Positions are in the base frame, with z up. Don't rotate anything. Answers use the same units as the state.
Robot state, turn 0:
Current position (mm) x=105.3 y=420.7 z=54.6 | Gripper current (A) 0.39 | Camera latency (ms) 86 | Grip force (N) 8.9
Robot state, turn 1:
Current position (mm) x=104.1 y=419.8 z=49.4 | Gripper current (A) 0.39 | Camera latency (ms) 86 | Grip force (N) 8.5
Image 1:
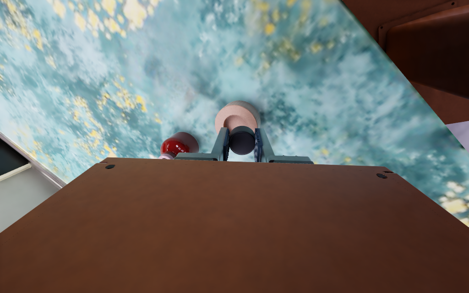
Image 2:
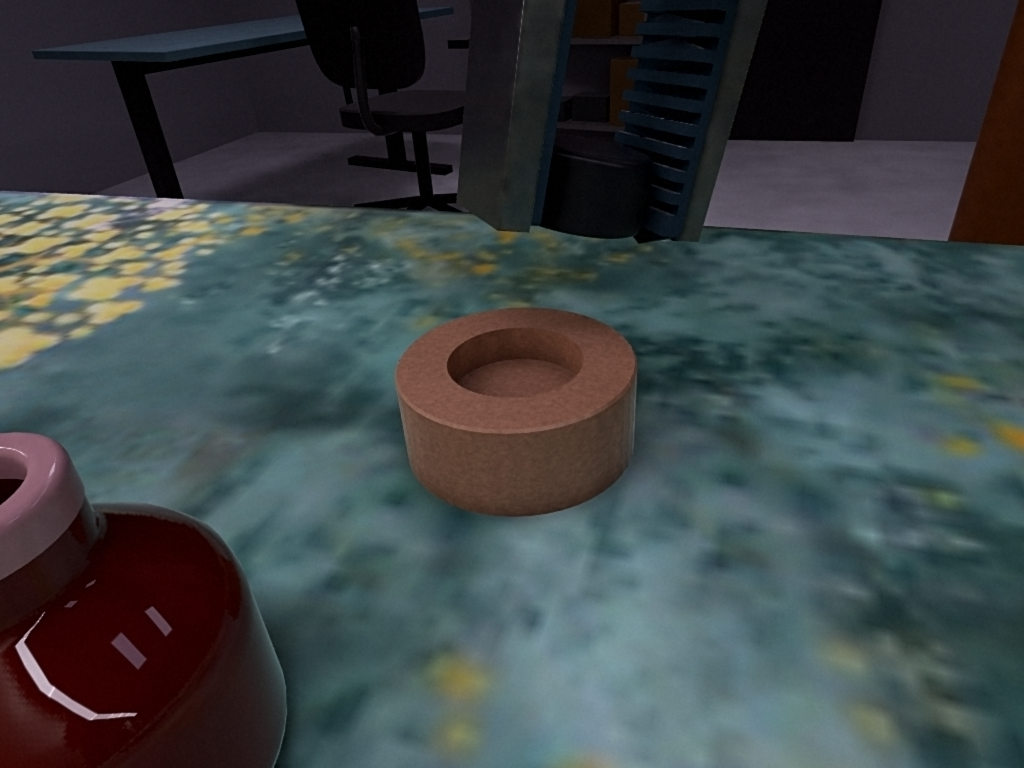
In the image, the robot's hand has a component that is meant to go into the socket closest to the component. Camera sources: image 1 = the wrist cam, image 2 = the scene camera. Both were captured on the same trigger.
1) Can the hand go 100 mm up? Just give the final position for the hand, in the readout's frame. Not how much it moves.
x=104.1 y=419.8 z=149.4

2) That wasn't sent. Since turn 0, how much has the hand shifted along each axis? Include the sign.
x=-1.2 y=-0.9 z=-5.2

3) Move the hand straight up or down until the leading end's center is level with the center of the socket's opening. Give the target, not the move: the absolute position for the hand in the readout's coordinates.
x=104.1 y=419.8 z=21.7
